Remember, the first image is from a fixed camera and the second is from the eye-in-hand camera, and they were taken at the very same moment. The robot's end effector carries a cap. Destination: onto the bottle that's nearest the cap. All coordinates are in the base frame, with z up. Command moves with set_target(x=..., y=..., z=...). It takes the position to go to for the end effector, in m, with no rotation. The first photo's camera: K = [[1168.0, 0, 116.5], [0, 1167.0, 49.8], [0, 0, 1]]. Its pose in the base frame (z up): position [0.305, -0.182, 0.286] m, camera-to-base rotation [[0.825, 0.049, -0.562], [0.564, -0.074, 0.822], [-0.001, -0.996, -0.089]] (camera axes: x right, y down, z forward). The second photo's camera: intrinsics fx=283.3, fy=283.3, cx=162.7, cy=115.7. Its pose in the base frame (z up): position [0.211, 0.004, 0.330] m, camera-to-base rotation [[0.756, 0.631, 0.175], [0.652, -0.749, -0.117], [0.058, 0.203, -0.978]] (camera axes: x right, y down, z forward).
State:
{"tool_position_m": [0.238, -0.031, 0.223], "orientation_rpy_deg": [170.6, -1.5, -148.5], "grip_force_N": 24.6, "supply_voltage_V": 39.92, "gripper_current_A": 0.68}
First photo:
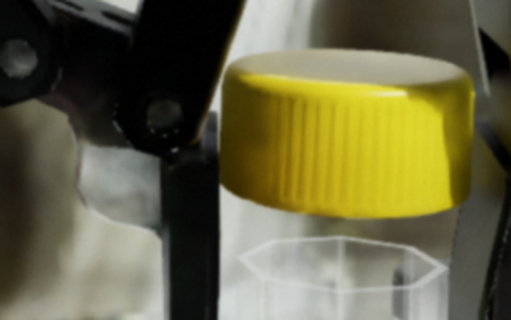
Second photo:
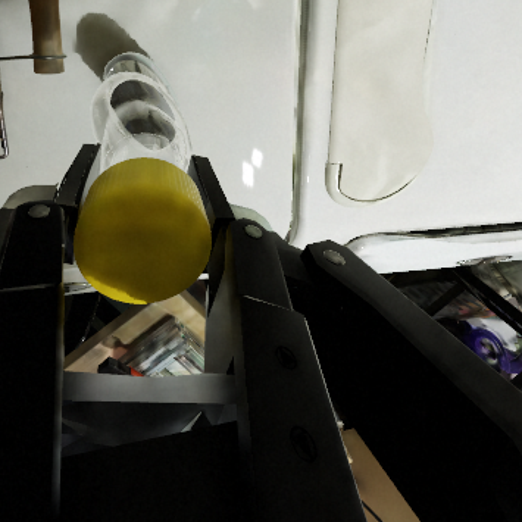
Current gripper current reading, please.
0.68 A
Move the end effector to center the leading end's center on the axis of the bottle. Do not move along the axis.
set_target(x=0.238, y=-0.032, z=0.223)
